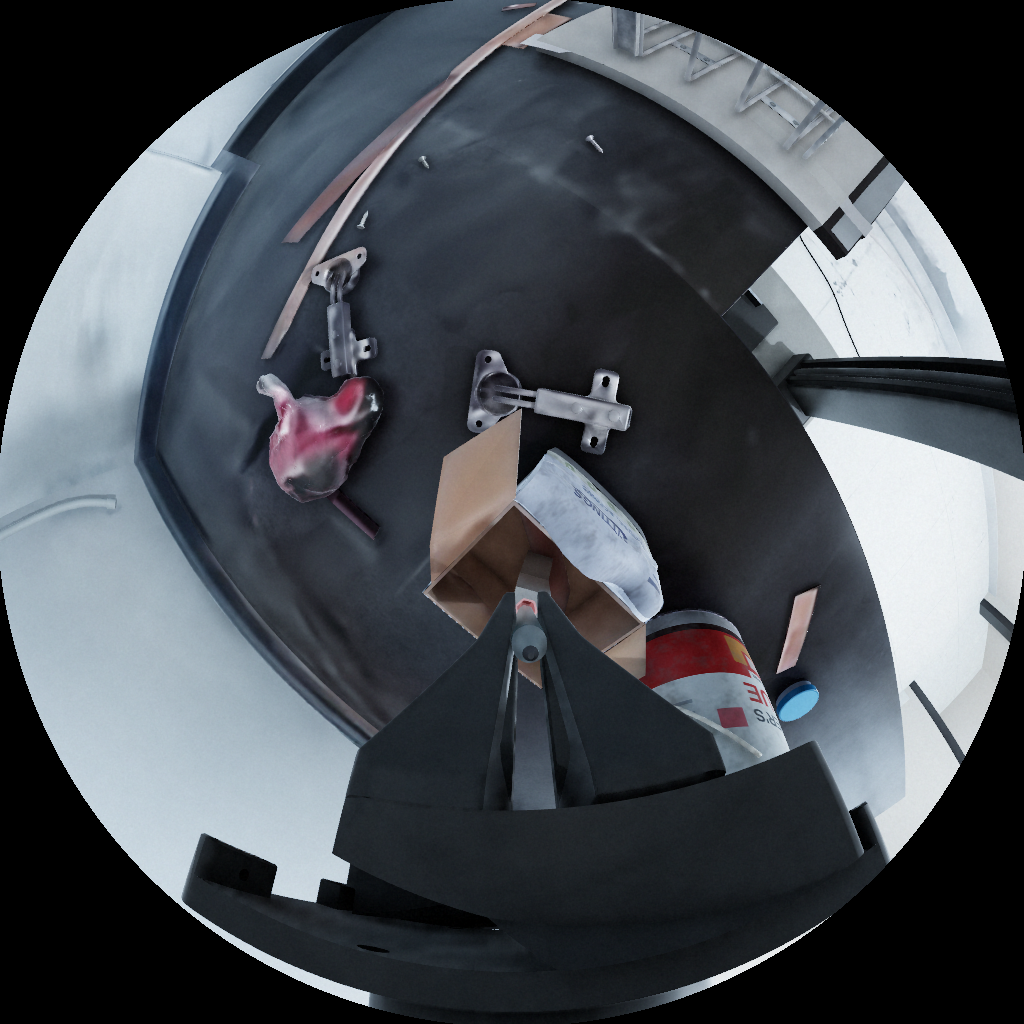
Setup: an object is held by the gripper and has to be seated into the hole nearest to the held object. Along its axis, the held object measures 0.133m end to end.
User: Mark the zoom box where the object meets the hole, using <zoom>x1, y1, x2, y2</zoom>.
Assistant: <zoom>470, 560, 570, 660</zoom>
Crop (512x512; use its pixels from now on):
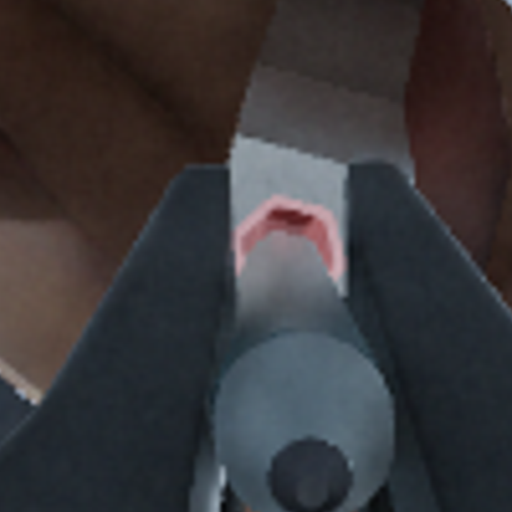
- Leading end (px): (283, 269)
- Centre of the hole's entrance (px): (287, 252)
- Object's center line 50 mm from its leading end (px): (288, 306)
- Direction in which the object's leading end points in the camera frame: [0.03, 0.22, 0.98]
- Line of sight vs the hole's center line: 16°
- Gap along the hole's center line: 15 mm
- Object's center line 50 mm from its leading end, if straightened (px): (264, 437)
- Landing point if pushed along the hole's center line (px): (287, 232)
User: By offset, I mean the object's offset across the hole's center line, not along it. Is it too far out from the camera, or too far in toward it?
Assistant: Too far in toward the camera, 2 mm.
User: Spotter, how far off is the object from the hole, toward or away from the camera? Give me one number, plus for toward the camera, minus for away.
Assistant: +2 mm
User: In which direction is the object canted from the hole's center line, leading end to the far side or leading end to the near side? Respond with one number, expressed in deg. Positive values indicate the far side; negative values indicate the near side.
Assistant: 13
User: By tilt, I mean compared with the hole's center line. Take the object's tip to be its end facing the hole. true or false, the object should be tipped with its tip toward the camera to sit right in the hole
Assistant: true
